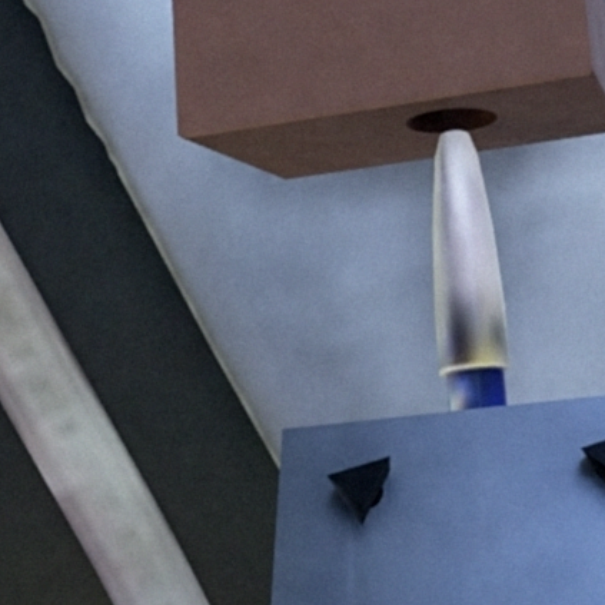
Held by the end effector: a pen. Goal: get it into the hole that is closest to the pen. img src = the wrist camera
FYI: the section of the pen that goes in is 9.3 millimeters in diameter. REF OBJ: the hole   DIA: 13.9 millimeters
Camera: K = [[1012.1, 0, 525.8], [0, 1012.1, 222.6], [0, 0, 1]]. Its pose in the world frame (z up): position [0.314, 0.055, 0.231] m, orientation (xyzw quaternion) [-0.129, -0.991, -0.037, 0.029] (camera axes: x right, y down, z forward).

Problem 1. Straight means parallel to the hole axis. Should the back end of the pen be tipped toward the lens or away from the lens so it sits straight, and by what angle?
Away from the lens, 8°
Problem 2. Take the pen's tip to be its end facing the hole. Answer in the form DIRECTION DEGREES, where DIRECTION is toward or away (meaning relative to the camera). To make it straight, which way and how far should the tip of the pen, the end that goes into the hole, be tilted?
toward 8
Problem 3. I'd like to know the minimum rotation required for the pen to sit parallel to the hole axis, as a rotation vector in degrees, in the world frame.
[-7, 1, 0]
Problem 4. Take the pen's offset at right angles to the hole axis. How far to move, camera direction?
1.5 mm away from the camera.
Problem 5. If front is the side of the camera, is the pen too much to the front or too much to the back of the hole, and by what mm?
Too much to the front, 1.5 mm.
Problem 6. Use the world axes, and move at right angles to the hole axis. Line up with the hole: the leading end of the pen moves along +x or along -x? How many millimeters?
0.3 mm +x
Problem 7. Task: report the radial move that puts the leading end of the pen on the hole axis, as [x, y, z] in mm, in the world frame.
[0.3, 0.3, -1.5]
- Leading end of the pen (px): [454, 133]
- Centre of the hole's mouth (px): [451, 121]
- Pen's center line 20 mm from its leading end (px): [465, 261]
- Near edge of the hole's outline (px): [450, 108]
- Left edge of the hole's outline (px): [405, 124]
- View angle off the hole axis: 75°
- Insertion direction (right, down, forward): [-0.10, -0.98, 0.16]
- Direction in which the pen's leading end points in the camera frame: [-0.10, -0.95, 0.29]
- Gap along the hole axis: 2.3 mm
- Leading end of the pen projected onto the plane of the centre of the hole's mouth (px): [452, 118]
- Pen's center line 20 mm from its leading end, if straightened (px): [465, 265]
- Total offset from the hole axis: 1.5 mm
